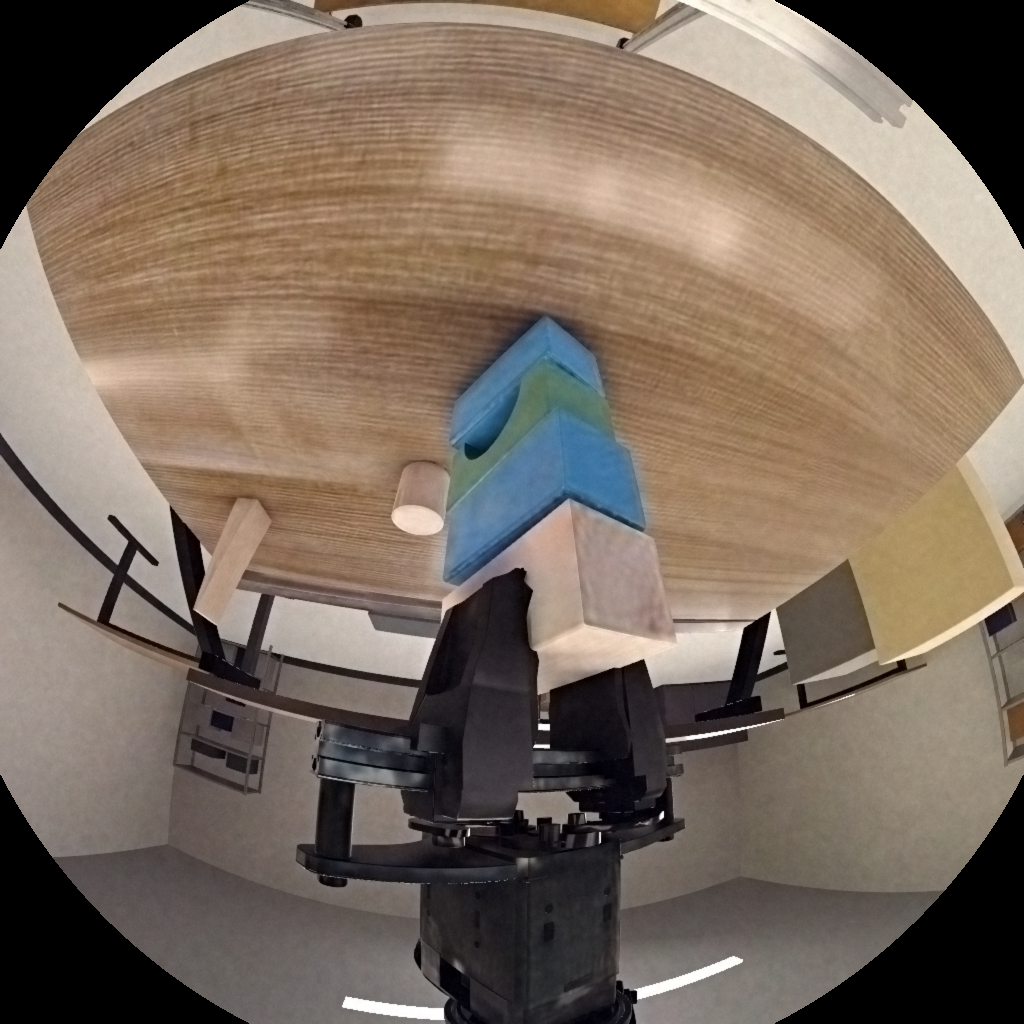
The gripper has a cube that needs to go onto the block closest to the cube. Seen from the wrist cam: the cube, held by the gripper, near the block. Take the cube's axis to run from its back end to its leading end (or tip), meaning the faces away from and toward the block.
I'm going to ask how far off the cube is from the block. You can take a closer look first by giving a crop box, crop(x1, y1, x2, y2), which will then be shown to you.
crop(380, 370, 750, 740)
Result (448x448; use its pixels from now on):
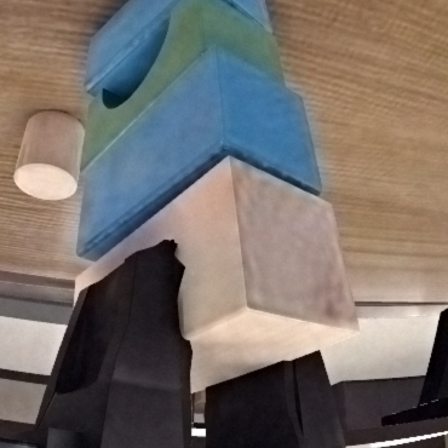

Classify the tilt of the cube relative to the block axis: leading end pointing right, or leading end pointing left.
Left

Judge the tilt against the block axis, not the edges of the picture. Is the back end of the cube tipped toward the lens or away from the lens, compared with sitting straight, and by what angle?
Toward the lens, 3°

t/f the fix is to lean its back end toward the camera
false

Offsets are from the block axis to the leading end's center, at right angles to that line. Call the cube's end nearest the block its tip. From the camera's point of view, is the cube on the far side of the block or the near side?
The near side

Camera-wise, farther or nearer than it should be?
Nearer

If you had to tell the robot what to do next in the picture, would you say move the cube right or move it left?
I'd say move it left.

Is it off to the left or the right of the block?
right
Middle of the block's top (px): (185, 231)
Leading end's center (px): (191, 245)
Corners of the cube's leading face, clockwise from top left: (75, 276), (230, 151), (331, 203), (166, 301)
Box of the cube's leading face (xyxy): [75, 151, 331, 301]
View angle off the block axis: 61°
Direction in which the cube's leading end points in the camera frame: [-0.01, -0.78, 0.62]
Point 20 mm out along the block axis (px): (184, 310)
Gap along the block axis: 4.6 mm
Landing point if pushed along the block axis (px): (191, 228)
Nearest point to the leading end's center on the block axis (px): (185, 248)
